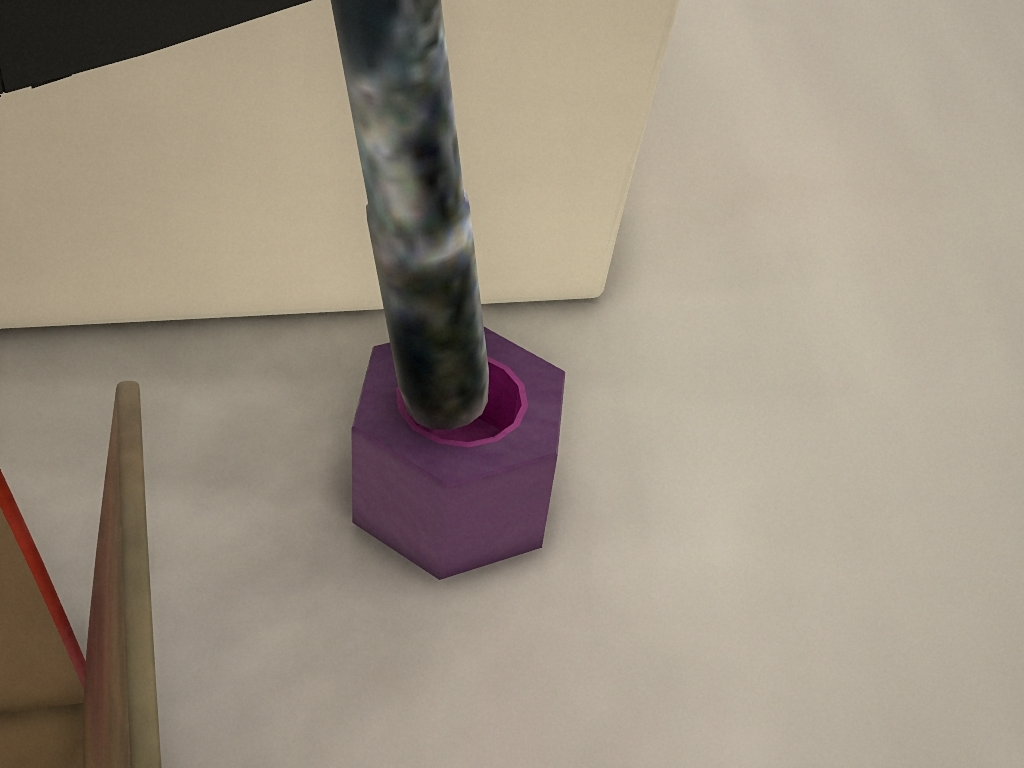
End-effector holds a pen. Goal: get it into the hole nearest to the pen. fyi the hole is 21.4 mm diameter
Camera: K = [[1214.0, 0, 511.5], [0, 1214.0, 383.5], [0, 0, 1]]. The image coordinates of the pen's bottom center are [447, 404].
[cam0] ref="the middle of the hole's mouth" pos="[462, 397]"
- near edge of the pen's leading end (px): [445, 434]
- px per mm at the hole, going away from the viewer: 4.0
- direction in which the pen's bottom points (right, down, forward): [0.07, 0.72, 0.69]
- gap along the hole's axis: 1.2 mm
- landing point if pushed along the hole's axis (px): [447, 409]
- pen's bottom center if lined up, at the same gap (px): [462, 392]
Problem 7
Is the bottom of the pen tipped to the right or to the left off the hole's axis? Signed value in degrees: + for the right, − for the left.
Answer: +9
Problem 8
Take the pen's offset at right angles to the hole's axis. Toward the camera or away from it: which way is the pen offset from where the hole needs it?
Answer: Toward
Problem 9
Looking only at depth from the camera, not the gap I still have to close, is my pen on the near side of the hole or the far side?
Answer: It's on the near side.
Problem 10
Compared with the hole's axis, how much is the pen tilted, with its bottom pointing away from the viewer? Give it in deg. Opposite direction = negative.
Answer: -1
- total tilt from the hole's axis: 9°
